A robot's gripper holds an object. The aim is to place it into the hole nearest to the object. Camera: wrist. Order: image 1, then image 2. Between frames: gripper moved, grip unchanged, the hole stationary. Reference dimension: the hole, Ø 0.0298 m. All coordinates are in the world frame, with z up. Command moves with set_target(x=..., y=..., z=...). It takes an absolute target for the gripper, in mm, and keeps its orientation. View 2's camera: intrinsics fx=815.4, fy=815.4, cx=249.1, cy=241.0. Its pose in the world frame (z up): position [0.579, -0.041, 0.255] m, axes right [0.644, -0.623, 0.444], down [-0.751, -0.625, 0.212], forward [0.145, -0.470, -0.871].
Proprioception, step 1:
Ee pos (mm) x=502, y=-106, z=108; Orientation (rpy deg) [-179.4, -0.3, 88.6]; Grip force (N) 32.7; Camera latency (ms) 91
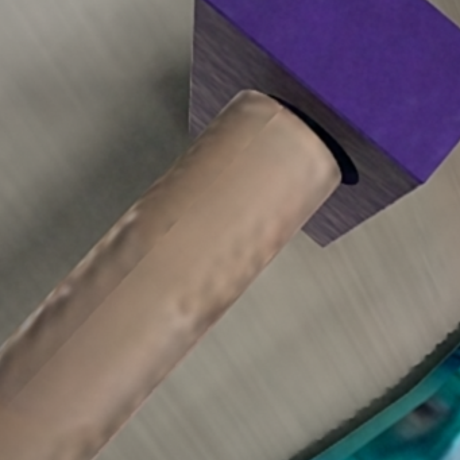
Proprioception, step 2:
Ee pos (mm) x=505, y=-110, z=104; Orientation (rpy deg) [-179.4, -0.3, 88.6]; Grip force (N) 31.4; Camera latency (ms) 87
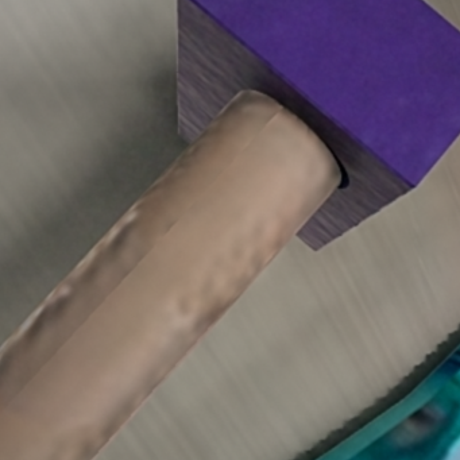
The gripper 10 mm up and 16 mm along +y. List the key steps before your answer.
Now at x=505, y=-110, z=104
Move by x=0, y=16, z=10
x: 505 + 0 = 505
y: -110 + 16 = -94
z: 104 + 10 = 114
Final answer: set_target(x=505, y=-94, z=114)
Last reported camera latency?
87 ms
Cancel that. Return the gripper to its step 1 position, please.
set_target(x=502, y=-106, z=108)
